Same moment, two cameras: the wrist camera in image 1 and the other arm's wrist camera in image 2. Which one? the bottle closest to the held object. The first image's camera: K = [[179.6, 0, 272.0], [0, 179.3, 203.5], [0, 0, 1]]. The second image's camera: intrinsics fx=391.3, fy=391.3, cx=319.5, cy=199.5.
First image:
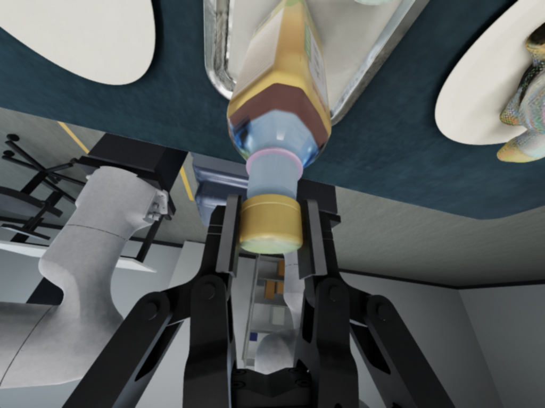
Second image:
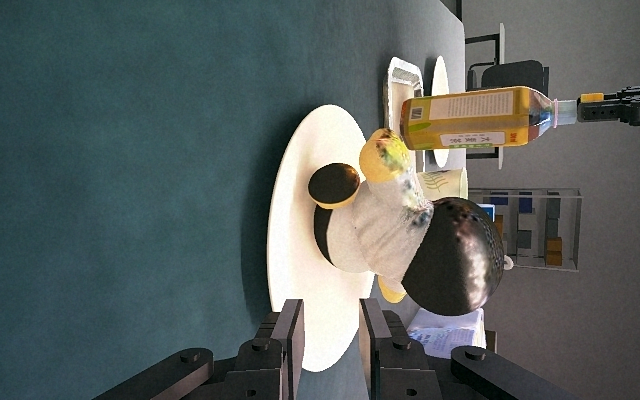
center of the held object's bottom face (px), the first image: (270, 209)
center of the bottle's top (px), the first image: (271, 198)
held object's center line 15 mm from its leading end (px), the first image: (270, 235)
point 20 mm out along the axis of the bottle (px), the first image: (267, 233)
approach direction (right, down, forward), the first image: [0.10, -0.86, 0.51]
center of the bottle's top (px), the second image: (575, 111)
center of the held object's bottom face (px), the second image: (580, 108)
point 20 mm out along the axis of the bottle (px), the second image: (595, 110)
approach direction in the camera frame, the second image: [-0.89, -0.02, 0.45]
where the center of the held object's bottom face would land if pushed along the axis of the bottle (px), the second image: (575, 108)
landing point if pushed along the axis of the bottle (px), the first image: (271, 201)
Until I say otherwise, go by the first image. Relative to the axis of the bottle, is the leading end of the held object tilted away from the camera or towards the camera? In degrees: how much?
1 deg towards
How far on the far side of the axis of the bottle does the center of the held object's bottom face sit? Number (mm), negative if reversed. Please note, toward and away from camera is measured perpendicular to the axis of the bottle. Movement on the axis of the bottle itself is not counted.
+3
